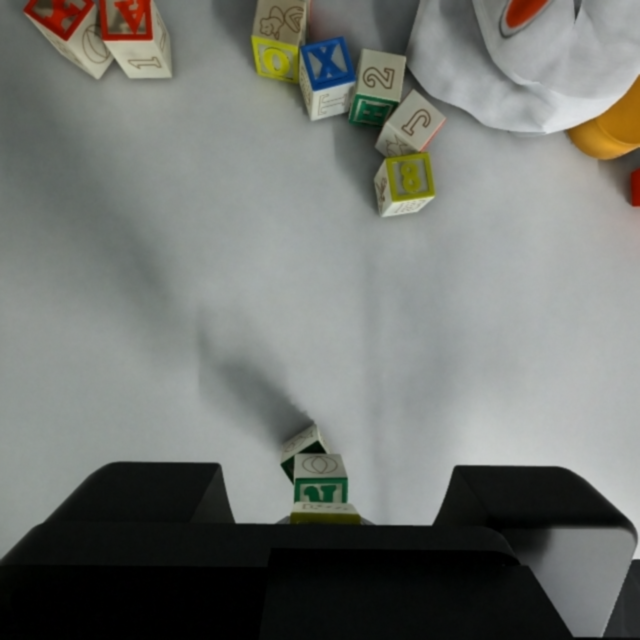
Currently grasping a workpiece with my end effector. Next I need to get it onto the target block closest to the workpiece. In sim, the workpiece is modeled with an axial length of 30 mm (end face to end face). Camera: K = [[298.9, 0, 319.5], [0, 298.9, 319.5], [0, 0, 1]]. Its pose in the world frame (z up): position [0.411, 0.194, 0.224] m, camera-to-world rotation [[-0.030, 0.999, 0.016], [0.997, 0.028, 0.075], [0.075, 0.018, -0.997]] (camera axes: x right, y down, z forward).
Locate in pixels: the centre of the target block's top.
[320, 504]
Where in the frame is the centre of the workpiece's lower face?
[323, 537]
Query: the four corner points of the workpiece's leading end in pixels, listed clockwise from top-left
[294, 501], [353, 503], [354, 577], [290, 574]
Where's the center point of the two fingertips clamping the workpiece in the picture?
[321, 525]
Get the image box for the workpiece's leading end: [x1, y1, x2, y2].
[290, 501, 354, 577]
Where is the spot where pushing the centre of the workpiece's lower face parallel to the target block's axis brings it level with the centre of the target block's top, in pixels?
[320, 512]
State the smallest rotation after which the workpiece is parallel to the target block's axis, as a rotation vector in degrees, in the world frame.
[-4, 25, 0]
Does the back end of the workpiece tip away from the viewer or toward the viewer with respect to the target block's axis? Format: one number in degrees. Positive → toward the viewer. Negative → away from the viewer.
25.2
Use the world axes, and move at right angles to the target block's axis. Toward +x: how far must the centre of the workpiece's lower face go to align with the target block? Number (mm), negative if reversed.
-4.2
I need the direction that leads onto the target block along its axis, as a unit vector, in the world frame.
[0.00, 0.00, -1.00]
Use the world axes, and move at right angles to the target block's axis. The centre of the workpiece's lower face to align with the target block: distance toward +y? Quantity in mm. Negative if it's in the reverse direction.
0.2
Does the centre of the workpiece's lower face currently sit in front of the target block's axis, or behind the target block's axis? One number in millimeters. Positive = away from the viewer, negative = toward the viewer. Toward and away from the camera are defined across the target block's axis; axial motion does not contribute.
4.1
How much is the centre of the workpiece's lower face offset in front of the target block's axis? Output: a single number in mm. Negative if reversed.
-4.1
